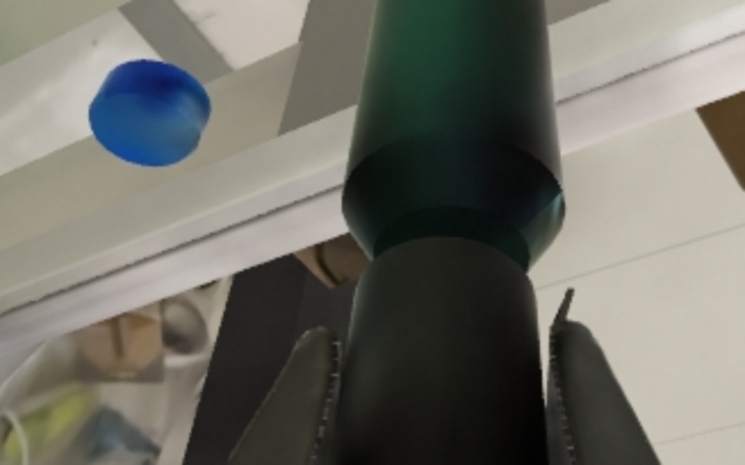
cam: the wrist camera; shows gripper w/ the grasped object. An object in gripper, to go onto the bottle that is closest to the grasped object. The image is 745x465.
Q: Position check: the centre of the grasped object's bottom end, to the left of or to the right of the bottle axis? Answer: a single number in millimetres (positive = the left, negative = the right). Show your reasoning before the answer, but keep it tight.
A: Leading end at [445, 303], bottle at [451, 257]
Gap along the axis ≈ 5.8 mm
Pushed straight on, it lands at [447, 259]
Its miss has a component of 3.8 px to the left
Scale that way ≈ 8.28 px/mm
Offset = 3.8 / 8.28 = 0.5 mm
Answer: +0.5

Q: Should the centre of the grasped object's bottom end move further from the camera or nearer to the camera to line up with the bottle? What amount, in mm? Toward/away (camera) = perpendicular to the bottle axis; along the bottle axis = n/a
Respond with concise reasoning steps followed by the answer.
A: Leading end at [445, 303], bottle at [451, 257]
Gap along the axis ≈ 5.8 mm
Pushed straight on, it lands at [447, 259]
Its miss has a component of 2.5 px further from the camera
Scale that way ≈ 5.19 px/mm
Offset = 2.5 / 5.19 = 0.5 mm
Answer: 0.5 mm nearer

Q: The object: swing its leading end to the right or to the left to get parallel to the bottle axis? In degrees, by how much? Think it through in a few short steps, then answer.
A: Leading end at [445, 303]
10 mm back along its center line: [442, 383]
If it were straight, that would be at [441, 390]
The difference has a component of 0.2 px to the right
At about 9.51 px/mm, that's 0.2 / 9.51 = 0.0 mm
Its back end leans asin(0.0 / 10) = 0° that way
Answer: 0°

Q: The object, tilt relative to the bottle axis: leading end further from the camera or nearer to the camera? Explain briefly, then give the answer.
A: If it were straight, the object would be seen about 57° from end-on
It's seen about 50° from end-on
Its back end leans 57 - 50 = 7° nearer to the camera, so its leading end points further from the camera
Answer: Further
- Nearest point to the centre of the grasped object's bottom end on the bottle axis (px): [449, 301]
